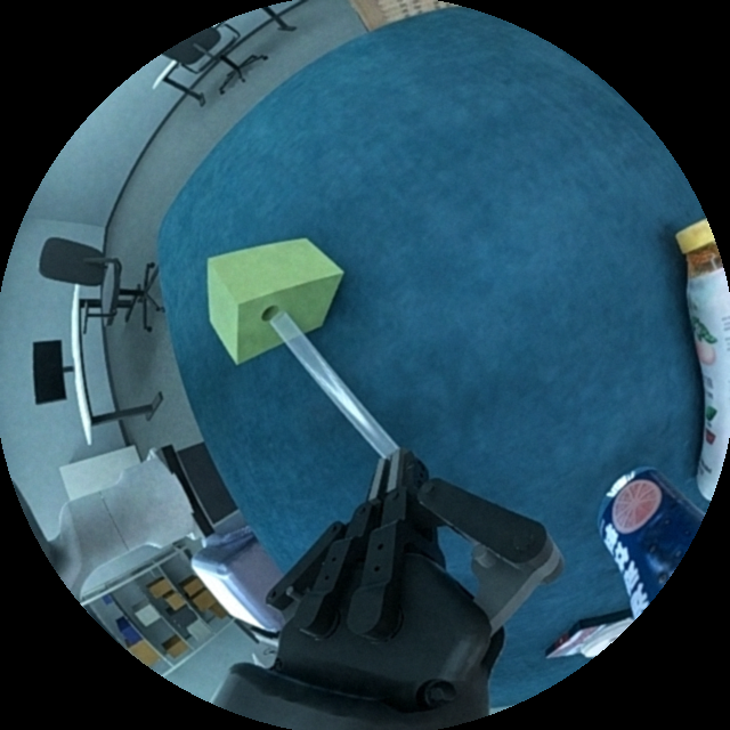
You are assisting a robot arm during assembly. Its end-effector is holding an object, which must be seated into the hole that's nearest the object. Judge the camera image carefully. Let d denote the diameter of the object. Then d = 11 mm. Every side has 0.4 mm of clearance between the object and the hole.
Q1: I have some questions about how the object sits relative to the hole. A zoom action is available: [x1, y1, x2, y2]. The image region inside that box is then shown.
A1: [220, 250, 340, 370]
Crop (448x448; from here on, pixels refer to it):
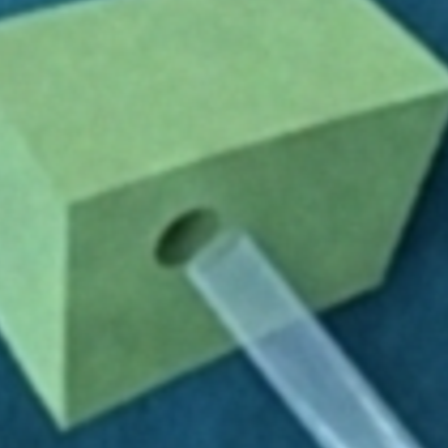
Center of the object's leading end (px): (215, 251)
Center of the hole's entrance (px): (187, 237)
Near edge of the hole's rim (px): (173, 220)
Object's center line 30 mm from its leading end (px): (333, 400)
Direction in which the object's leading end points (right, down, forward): [-0.64, -0.77, -0.03]
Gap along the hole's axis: 3.1 mm
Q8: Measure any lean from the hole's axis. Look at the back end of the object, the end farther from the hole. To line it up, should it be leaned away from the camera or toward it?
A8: Toward it
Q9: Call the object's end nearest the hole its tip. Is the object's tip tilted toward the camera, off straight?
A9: Yes.
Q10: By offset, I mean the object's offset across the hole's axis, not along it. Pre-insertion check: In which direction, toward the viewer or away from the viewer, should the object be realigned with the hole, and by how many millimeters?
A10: Toward the viewer, 3.3 mm
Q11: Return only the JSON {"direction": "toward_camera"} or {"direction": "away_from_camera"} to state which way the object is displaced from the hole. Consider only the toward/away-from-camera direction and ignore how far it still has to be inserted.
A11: {"direction": "away_from_camera"}
